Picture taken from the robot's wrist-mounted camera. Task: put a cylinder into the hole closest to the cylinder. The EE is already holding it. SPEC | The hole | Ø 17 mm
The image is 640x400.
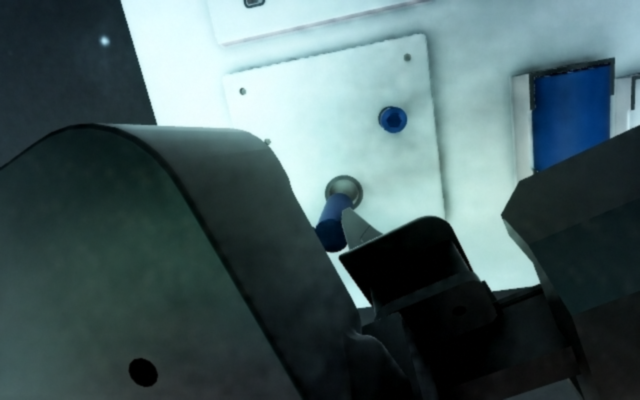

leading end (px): [339, 206]
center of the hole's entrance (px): [343, 193]
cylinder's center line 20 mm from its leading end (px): [336, 216]
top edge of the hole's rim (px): [344, 179]
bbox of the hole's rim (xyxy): [329, 179, 358, 208]
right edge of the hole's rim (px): [358, 194]
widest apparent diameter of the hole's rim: 30 px
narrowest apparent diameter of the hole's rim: 28 px
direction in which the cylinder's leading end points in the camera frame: [0.12, -0.26, 0.96]
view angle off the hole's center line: 14 degrees
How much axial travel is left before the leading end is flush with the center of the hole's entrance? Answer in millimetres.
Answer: Can't tell exactly from nearly end-on: probably 0 to 8 mm. A side view would help.
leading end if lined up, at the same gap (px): [343, 195]
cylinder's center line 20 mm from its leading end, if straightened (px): [338, 216]
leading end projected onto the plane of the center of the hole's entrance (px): [339, 204]
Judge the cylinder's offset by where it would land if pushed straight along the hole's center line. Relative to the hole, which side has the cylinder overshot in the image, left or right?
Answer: Left
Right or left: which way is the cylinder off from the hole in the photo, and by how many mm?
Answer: Left, 2 mm
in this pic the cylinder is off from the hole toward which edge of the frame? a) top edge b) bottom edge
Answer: b
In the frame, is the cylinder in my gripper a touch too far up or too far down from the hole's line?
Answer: down
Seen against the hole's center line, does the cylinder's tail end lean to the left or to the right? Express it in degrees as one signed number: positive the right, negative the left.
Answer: -3
